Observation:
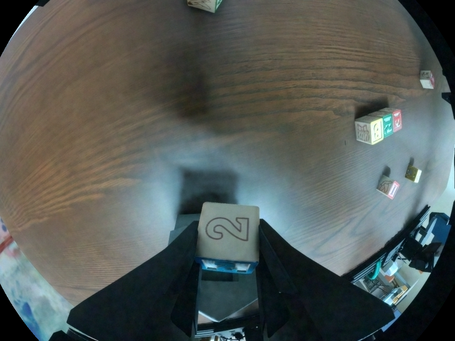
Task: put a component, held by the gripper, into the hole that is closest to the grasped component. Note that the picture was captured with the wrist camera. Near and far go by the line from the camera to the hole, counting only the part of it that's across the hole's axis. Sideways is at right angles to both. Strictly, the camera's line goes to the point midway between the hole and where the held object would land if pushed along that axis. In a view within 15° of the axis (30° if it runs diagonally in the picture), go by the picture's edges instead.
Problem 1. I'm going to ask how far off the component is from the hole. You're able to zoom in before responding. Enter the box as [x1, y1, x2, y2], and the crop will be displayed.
[170, 200, 270, 300]
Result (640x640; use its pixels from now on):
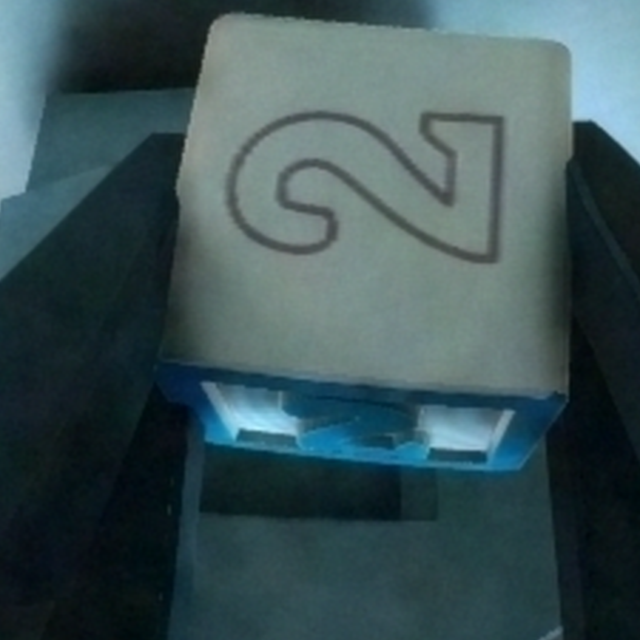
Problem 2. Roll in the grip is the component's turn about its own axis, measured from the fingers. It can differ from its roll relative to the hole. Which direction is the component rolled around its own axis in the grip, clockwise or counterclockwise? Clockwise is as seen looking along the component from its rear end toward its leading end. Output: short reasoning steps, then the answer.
Across its leading end, its midline runs from (220, 297) to (524, 325)
Square in the fingers, that would run from (218, 313) to (523, 309)
So it's rolled about 7° clockwise
Answer: clockwise
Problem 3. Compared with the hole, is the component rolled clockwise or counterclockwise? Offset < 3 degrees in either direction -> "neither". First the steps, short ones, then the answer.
Across its leading end, its midline runs from (220, 297) to (524, 325)
Matched to the hole, that would run from (218, 314) to (523, 309)
So it's rolled about 7° clockwise
Answer: clockwise
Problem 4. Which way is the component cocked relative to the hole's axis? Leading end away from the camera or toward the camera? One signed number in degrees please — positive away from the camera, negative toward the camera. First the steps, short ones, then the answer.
Leading end at (371, 314)
20 mm back along its center line: (372, 239)
If it were straight, that would be at (426, 224)
The difference has a component of 36.3 px toward the camera
At about 10.44 px/mm, that's 36.3 / 10.44 = 3.5 mm
Its rear end leans asin(3.5 / 20) = 10° that way, so its leading end points away from the camera
Answer: 10
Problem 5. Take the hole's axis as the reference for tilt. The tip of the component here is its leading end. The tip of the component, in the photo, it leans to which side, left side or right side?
right
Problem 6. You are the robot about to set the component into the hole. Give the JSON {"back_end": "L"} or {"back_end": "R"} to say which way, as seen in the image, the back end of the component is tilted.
{"back_end": "L"}
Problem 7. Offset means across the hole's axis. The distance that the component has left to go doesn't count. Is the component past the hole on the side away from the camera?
No
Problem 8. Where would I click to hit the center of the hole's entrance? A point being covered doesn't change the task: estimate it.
(311, 402)
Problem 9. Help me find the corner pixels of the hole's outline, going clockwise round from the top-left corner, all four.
(192, 281), (426, 300), (439, 521), (179, 510)
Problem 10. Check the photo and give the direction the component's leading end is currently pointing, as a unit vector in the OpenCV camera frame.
[0.00, 0.69, 0.72]
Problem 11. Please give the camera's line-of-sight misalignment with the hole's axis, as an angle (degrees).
21 degrees
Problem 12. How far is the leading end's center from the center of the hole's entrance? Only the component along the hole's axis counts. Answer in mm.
36.4 mm
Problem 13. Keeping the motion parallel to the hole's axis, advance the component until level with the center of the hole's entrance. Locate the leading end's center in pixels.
(305, 419)
